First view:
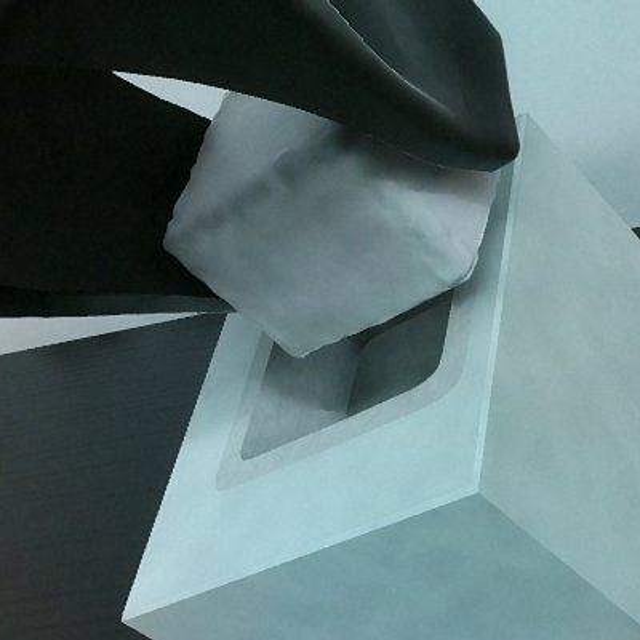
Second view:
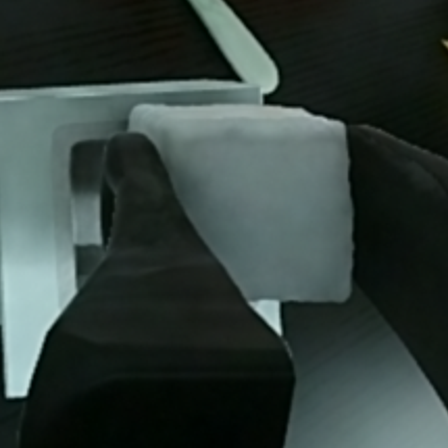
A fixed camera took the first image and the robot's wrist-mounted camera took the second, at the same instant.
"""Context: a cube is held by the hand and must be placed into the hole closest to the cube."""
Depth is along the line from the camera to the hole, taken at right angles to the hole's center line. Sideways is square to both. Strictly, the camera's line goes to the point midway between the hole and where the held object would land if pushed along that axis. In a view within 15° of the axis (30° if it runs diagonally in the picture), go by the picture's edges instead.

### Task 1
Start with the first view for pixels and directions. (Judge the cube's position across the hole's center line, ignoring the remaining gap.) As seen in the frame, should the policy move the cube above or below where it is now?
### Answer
Below

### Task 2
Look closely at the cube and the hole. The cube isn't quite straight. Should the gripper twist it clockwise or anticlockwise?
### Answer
anticlockwise

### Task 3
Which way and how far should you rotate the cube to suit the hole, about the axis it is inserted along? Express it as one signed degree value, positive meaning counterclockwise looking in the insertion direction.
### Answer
+3°
